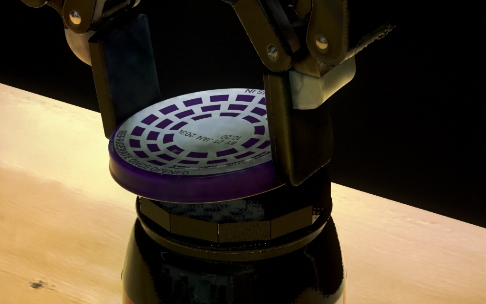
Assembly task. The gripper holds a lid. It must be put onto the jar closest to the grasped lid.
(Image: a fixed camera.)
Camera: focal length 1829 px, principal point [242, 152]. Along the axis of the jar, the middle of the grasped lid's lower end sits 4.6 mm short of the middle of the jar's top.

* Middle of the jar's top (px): [233, 176]
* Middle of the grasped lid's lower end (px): [216, 154]
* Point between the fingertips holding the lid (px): [221, 167]
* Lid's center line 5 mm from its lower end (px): [214, 140]
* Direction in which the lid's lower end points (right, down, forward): [0.11, 0.90, 0.42]
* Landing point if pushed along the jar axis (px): [216, 168]
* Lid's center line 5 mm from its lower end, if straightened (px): [216, 140]
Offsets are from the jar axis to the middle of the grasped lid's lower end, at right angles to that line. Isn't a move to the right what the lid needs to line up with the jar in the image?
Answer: Yes
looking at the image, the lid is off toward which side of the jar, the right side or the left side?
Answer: the left side
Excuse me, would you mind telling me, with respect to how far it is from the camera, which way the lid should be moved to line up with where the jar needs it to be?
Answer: Nearer the camera
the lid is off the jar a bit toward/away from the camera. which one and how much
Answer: away, 6.1 mm
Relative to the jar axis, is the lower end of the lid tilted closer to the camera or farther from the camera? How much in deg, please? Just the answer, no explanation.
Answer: Closer, 2 degrees
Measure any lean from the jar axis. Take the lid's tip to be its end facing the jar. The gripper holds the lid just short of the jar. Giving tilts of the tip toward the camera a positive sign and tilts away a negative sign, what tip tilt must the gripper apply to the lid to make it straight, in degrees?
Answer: -2°
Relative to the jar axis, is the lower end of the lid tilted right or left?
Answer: Right
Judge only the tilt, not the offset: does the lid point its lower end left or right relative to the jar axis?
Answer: Right
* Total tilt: 6 degrees
